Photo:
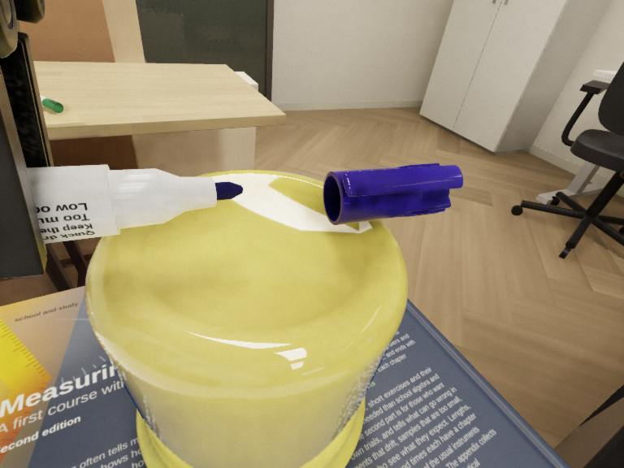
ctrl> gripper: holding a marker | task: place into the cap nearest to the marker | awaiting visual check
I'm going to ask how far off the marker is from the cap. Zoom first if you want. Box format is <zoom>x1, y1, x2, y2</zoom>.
<zoom>80, 60, 370, 350</zoom>
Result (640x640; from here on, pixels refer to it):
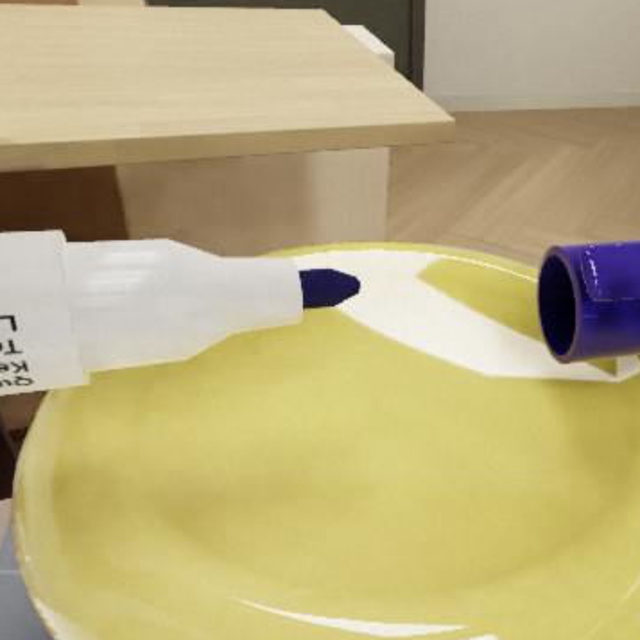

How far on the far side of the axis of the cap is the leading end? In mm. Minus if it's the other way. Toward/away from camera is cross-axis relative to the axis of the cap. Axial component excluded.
-4

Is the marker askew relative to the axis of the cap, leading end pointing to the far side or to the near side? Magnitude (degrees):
Far side, 9.5 degrees

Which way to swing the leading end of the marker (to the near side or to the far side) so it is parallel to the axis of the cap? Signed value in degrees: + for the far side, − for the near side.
-9.5

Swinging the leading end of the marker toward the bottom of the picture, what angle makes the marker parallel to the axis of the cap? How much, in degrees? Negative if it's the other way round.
0.4

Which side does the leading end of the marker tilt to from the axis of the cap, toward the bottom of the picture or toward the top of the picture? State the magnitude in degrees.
Up, 0.4 degrees
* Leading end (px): (361, 284)
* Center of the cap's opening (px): (556, 305)
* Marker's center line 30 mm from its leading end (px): (57, 309)
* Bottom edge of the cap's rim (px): (560, 355)
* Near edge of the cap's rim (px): (575, 305)
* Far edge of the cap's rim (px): (539, 306)
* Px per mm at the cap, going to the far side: 2.8
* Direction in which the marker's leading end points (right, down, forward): [0.88, -0.14, 0.45]
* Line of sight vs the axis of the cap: 68.6 degrees
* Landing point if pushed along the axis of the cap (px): (563, 268)
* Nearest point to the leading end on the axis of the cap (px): (362, 324)
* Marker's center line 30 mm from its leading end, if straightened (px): (67, 308)
